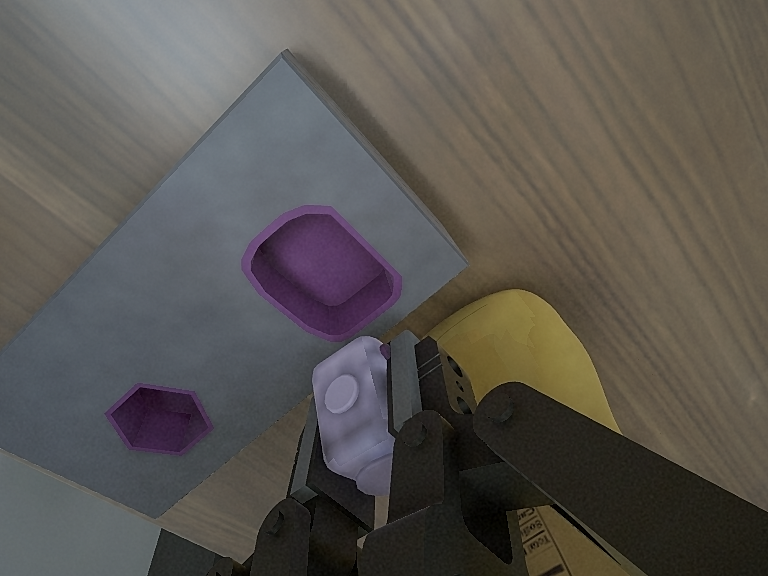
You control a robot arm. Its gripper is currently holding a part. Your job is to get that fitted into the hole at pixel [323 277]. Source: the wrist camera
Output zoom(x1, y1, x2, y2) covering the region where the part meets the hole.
zoom(150, 60, 600, 510)
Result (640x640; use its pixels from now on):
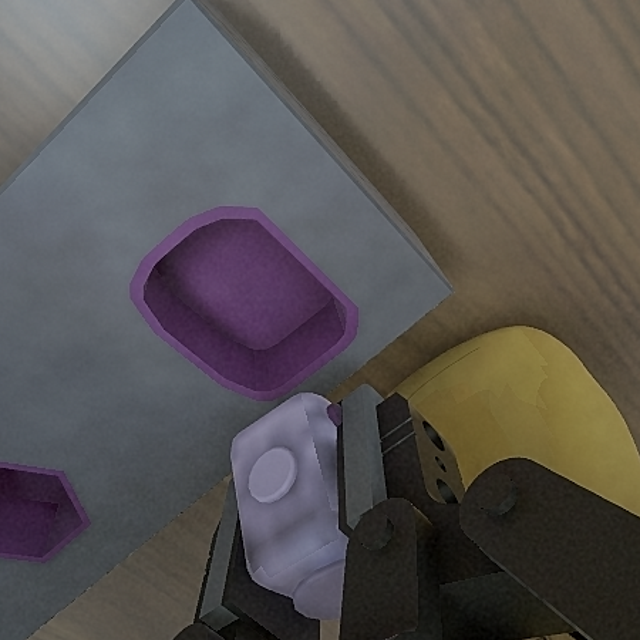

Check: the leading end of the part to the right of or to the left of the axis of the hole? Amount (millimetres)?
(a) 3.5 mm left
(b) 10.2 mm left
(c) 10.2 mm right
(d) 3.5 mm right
c

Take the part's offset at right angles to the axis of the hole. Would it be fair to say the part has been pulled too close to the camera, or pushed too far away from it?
pushed

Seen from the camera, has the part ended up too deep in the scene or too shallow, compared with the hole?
Too deep

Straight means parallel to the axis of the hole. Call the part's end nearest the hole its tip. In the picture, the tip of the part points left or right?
left

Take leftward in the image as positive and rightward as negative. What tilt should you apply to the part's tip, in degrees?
-3°

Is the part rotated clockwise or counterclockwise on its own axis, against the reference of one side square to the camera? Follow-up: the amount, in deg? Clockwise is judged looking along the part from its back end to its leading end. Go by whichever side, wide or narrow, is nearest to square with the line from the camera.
31 degrees counterclockwise

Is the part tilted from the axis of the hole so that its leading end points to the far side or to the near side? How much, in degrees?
13 degrees to the near side

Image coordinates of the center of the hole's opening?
[246, 309]

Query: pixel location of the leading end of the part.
[312, 438]

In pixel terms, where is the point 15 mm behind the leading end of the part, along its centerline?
[327, 498]

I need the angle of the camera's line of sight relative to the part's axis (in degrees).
52

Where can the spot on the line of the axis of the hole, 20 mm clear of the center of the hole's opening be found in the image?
[249, 360]

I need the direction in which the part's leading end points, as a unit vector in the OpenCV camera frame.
[-0.21, -0.65, 0.73]

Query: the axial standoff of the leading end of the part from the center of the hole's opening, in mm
13.6

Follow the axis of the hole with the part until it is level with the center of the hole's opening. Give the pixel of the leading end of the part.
[306, 400]
